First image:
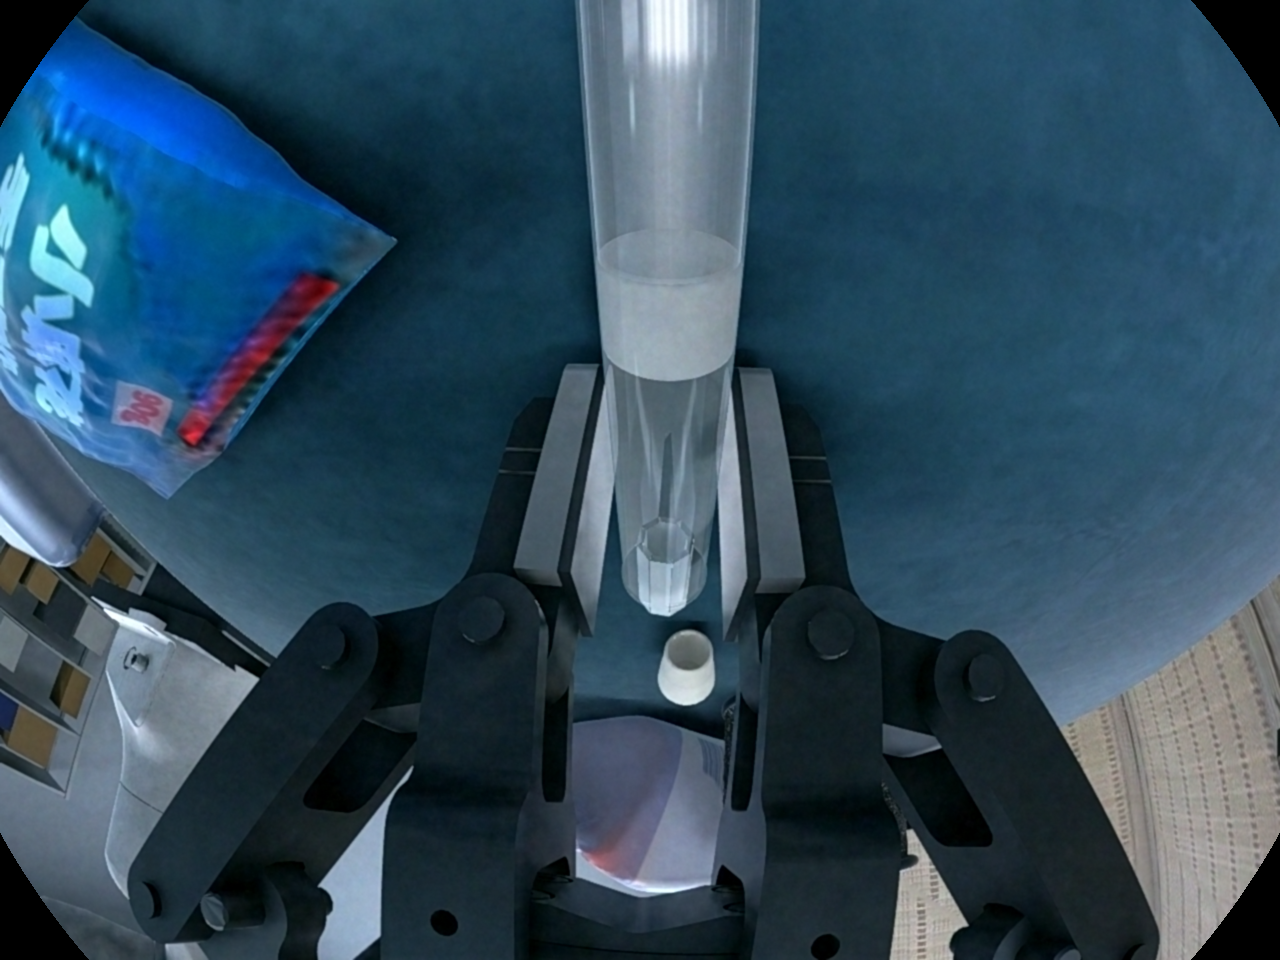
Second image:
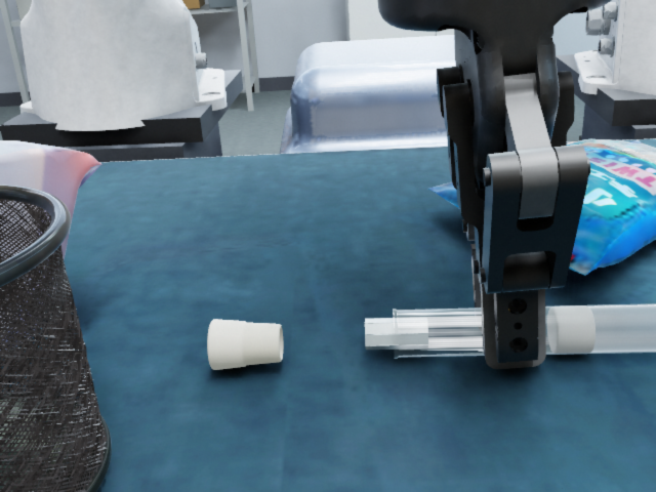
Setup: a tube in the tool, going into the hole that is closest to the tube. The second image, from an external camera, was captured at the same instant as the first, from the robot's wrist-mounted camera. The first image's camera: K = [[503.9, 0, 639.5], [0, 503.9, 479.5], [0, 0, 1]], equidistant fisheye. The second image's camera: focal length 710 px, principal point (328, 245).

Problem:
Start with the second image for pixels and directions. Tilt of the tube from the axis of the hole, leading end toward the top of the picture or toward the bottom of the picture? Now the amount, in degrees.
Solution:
0°
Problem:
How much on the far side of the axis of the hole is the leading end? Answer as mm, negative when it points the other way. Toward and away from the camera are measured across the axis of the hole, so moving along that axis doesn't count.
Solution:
7.0
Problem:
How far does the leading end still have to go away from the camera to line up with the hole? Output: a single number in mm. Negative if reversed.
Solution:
-7.0
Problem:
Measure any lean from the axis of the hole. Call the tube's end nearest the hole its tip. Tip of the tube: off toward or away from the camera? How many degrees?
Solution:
Away, 2°
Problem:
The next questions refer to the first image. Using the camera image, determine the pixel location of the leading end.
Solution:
(663, 594)
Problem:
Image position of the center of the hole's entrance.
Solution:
(688, 650)
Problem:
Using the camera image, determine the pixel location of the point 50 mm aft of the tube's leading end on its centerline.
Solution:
(667, 454)
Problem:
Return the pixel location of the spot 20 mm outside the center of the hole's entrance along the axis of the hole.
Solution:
(691, 622)
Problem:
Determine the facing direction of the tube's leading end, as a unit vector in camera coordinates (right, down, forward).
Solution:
[0.03, 0.66, 0.75]
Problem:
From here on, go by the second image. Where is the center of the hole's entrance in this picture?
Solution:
(281, 342)
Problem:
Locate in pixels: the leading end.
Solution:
(365, 334)
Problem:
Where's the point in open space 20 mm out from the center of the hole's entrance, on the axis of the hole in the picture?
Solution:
(332, 341)
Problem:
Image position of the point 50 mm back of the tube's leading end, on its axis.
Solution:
(493, 331)
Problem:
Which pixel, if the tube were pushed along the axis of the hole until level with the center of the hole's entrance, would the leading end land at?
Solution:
(283, 336)
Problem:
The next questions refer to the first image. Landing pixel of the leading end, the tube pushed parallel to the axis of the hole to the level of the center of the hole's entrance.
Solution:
(665, 645)
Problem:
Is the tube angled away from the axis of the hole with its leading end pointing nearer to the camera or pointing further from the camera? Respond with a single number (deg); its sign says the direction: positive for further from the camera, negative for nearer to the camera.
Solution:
1
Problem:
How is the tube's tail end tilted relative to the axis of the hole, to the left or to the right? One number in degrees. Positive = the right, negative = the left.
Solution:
1
